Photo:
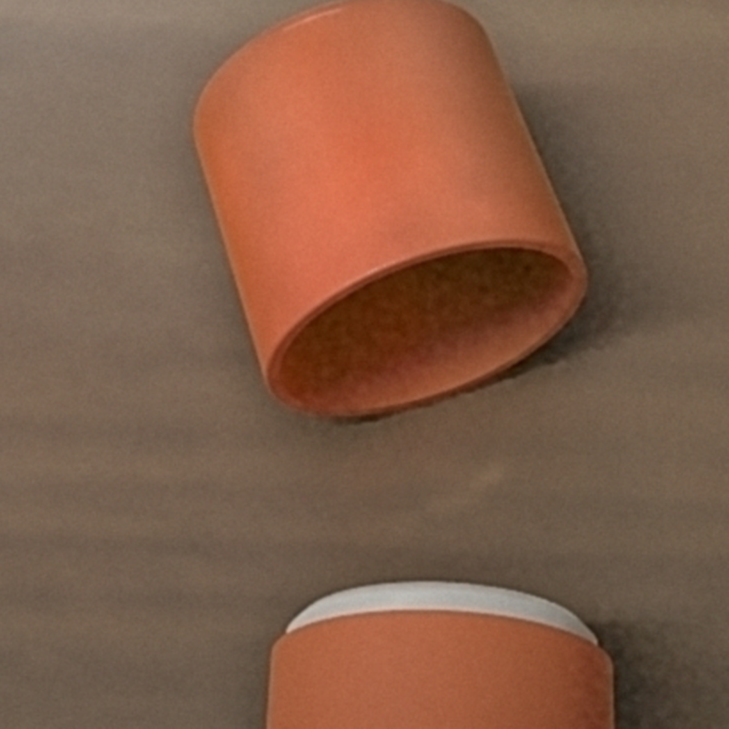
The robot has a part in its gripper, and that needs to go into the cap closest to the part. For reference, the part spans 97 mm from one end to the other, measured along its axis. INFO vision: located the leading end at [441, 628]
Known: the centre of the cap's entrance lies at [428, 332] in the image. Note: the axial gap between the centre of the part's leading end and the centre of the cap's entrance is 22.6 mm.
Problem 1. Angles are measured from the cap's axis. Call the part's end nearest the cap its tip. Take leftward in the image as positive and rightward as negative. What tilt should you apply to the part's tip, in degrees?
20°
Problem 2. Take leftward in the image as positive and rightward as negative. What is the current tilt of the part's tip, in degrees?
-20°
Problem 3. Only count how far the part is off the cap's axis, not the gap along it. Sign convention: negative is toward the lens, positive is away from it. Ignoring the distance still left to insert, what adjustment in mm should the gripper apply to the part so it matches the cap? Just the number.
1
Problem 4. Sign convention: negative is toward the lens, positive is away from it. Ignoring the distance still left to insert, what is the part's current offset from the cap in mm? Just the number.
-1
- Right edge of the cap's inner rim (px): [575, 279]
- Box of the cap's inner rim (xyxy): [280, 248, 575, 410]
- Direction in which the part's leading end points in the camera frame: [0.05, -0.79, 0.61]
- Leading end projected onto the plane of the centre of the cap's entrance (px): [351, 353]
